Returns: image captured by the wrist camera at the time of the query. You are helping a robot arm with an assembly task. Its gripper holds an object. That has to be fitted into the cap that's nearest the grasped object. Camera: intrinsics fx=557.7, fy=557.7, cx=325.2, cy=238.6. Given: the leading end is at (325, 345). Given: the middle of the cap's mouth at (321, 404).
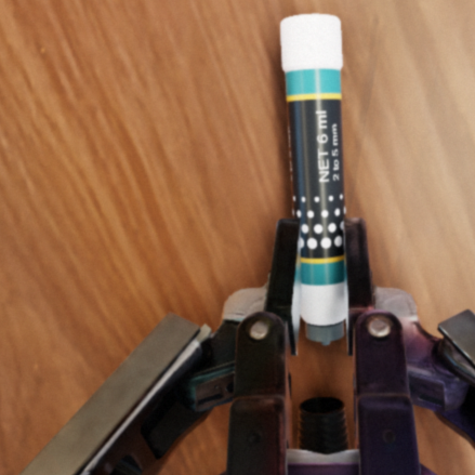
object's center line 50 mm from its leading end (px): (318, 195)
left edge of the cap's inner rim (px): (300, 406)
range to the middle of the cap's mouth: 19.4 cm
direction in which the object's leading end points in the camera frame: [0.05, 0.98, 0.19]
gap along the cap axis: 20 mm
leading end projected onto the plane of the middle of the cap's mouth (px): (328, 403)

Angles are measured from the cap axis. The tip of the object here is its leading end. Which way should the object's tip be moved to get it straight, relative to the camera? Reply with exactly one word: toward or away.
toward

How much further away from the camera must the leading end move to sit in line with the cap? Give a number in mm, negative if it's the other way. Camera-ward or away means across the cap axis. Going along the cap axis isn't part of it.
-1

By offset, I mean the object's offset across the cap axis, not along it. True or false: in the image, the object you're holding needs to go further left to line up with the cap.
True

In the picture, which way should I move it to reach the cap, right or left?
left
